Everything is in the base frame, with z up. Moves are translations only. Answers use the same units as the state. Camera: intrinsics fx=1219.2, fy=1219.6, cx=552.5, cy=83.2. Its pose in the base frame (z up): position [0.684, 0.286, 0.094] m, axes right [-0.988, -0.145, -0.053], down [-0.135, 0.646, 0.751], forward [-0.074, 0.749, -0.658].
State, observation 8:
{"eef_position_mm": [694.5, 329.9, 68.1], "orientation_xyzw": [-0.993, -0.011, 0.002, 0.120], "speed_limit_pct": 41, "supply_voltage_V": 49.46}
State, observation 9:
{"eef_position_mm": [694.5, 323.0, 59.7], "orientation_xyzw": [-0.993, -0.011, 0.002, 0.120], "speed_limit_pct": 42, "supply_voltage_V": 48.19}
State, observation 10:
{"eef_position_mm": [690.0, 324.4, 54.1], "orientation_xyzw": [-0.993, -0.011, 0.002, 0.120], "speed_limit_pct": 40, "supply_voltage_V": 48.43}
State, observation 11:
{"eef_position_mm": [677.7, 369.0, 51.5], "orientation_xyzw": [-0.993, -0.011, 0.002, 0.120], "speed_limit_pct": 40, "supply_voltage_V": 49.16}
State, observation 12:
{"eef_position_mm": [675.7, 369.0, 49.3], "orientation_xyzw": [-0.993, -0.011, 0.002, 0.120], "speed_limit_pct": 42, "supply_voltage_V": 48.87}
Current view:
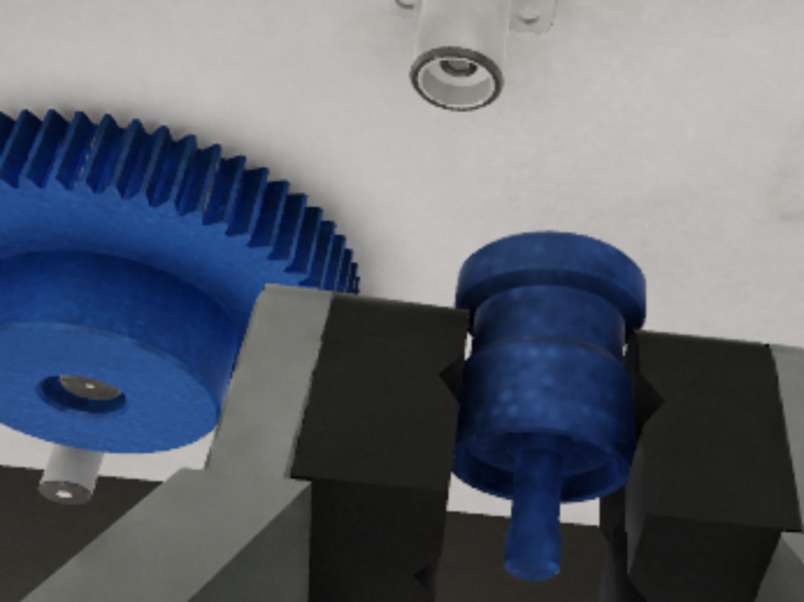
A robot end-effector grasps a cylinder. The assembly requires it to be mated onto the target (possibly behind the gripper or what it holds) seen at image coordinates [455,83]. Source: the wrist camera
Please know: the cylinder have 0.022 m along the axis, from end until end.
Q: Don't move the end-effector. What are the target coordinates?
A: [675.7, 369.0, 49.3]
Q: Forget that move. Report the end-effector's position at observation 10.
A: [690.0, 324.4, 54.1]
